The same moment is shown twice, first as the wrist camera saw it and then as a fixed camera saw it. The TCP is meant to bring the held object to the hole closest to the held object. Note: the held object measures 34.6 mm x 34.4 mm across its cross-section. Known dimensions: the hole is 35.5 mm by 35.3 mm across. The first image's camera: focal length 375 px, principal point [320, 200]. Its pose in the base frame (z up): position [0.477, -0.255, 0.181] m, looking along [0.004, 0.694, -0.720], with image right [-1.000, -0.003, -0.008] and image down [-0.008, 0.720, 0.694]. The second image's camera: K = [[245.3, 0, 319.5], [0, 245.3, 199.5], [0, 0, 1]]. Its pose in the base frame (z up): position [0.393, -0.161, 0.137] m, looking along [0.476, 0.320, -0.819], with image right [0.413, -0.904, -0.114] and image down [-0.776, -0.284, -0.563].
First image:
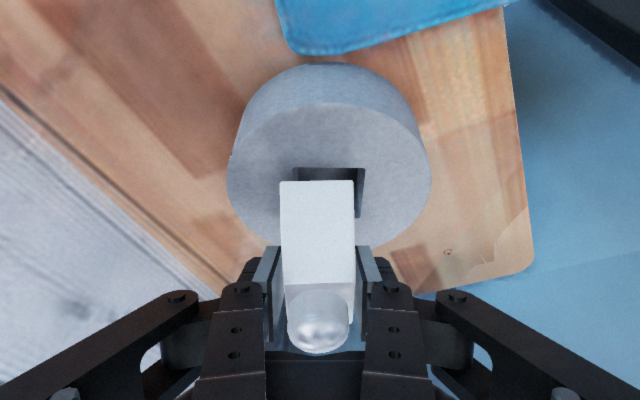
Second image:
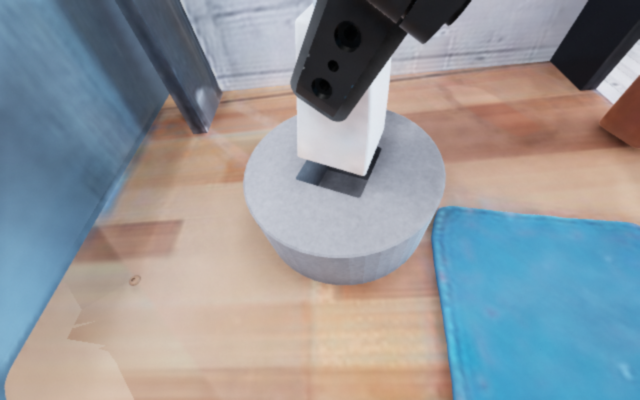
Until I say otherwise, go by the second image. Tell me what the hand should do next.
Swing the held object's tail end 5° left and 3° farther from the camera, pivoting on its leading end. Shift the held object 0.0020 m left and 0.0050 m closer to the camera. Then guide it straight in.
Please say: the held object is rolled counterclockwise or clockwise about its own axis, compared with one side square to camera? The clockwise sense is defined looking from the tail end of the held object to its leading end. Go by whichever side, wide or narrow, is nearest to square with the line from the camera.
clockwise
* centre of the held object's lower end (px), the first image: [317, 208]
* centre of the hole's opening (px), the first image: [328, 194]
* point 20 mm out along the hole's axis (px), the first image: [328, 223]
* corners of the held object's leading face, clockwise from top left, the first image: [279, 180], [353, 178], [351, 232], [286, 234]
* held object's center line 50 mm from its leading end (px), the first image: [317, 290]
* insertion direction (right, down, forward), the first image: [0.01, -0.69, 0.72]
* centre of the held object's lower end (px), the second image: [342, 142]
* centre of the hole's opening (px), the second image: [339, 163]
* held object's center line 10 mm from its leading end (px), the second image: [342, 127]
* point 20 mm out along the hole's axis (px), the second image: [337, 133]
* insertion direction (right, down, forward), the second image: [0.11, 0.56, 0.82]
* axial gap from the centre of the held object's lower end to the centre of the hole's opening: 0.0096 m
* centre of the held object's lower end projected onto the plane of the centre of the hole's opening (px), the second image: [342, 156]
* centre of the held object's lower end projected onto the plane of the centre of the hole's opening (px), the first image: [317, 194]
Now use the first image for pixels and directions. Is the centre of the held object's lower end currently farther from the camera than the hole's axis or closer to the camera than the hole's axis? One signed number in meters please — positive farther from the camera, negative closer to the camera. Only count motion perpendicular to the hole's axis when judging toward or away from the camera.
0.0002
